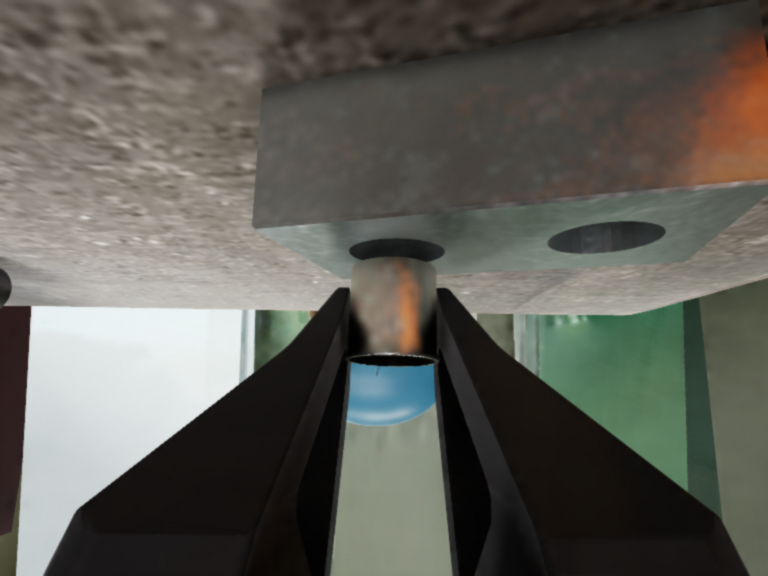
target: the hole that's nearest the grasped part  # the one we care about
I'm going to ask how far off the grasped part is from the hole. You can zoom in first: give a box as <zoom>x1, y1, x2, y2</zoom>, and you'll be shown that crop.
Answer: <zoom>310, 170, 510, 370</zoom>
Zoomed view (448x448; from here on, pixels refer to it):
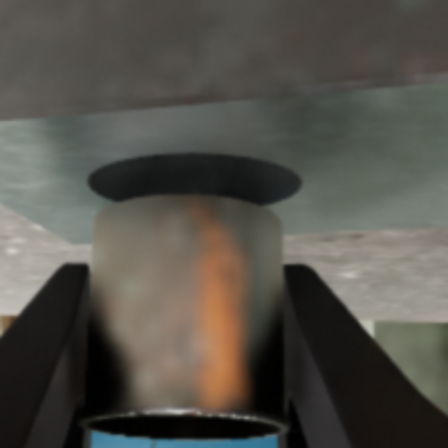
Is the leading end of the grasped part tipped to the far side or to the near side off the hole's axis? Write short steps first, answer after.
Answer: If it were straight, the grasped part would be seen about 76° from end-on
It's seen about 72° from end-on
Its tail end leans 76 - 72 = 4° to the near side, so its leading end points to the far side
Final answer: Far side
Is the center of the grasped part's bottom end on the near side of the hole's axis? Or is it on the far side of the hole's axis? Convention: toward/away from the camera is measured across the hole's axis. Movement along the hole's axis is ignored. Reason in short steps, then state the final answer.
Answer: Leading end at (187, 225), hole at (194, 185)
Gap along the axis ≈ 3.3 mm
Pushed straight in, it lands at (188, 193)
Its miss has a component of 8.2 px to the far side
Scale that way ≈ 2.68 px/mm
Offset = 8.2 / 2.68 = 3.1 mm
Final answer: Far side
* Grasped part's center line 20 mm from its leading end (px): (183, 424)
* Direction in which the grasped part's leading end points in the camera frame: [0.03, -0.96, 0.27]
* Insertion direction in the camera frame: [0.02, -0.98, 0.20]
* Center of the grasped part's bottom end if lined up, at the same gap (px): (194, 217)
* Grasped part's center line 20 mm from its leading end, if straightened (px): (185, 425)
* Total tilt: 4°
